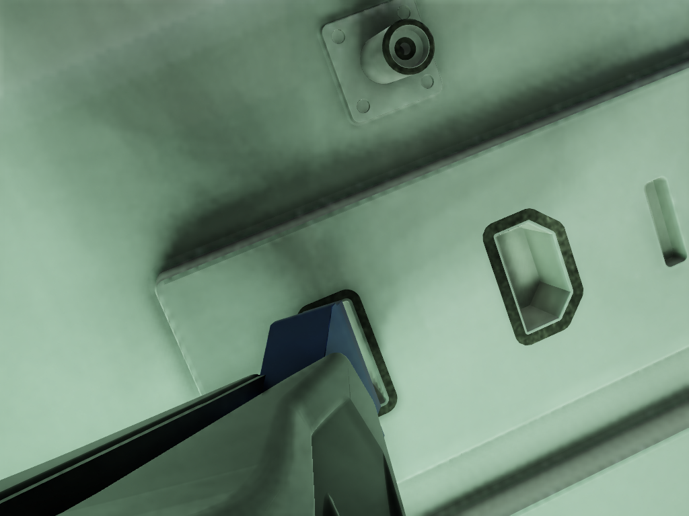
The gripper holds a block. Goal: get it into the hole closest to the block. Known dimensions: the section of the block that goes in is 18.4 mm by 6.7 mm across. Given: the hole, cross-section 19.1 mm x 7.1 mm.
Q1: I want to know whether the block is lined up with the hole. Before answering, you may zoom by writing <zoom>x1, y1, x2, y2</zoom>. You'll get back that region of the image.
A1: <zoom>250, 220, 520, 490</zoom>
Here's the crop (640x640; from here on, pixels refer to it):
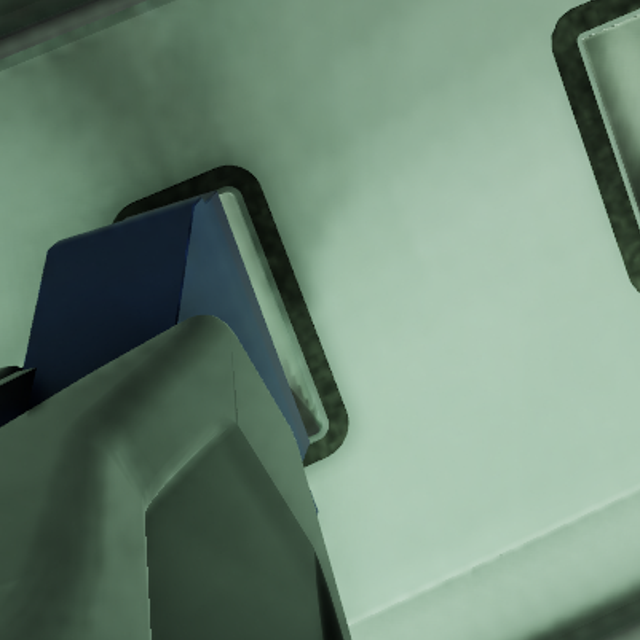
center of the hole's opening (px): [231, 332]
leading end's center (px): [217, 330]
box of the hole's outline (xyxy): [137, 193, 320, 468]
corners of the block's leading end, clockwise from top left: [124, 218], [216, 188], [310, 443], [218, 469]
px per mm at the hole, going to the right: 13.6
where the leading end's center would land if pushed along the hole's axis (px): [192, 299]
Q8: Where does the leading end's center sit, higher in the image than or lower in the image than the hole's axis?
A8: higher
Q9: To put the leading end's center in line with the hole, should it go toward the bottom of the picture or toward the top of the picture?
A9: down
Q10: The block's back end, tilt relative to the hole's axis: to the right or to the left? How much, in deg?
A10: left, 24 degrees
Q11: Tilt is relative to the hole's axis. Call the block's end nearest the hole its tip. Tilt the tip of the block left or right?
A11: Left
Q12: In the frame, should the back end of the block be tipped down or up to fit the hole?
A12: up
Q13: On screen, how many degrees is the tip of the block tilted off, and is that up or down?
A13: 2°, up
